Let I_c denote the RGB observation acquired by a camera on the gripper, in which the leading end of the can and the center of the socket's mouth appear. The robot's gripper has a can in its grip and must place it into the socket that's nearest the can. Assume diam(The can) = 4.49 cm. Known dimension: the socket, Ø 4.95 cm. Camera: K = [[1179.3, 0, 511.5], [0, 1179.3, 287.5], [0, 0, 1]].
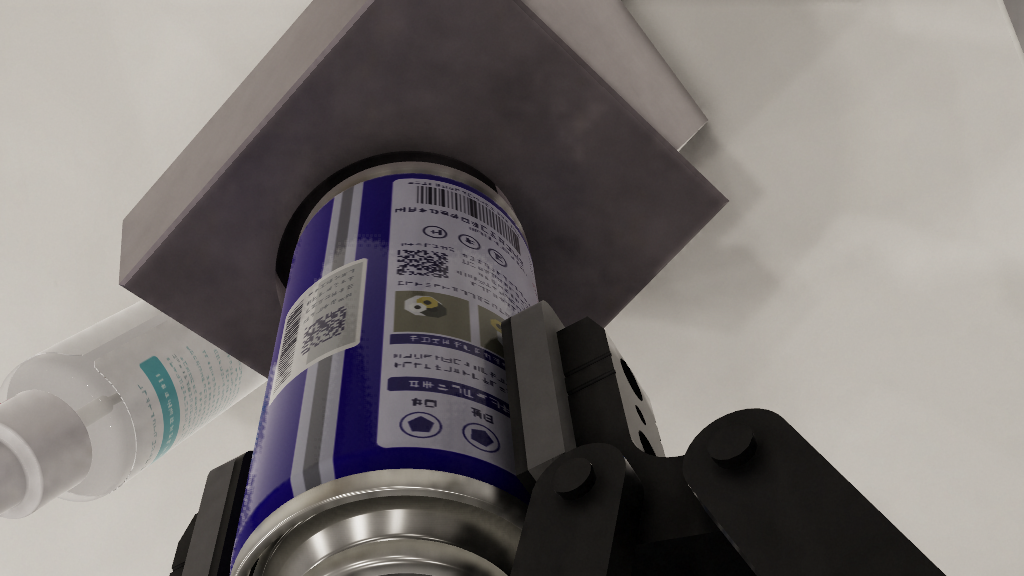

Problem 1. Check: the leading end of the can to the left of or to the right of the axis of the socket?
right
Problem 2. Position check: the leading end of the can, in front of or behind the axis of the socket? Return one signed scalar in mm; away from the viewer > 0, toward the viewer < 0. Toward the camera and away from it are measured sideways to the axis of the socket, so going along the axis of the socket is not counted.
-4
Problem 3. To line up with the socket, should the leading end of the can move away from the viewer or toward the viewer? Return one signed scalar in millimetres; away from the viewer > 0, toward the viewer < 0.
4
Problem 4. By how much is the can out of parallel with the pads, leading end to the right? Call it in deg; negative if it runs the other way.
0
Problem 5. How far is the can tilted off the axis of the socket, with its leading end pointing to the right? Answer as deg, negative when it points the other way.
12
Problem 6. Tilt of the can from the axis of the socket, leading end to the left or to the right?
right
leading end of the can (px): (413, 266)
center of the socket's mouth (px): (402, 269)
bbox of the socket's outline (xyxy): [276, 151, 524, 376]
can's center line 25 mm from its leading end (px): (411, 339)
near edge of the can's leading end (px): (372, 165)
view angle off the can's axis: 30 degrees
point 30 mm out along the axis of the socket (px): (433, 344)
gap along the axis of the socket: 8 mm
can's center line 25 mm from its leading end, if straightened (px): (440, 330)
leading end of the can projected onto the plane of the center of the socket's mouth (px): (406, 249)
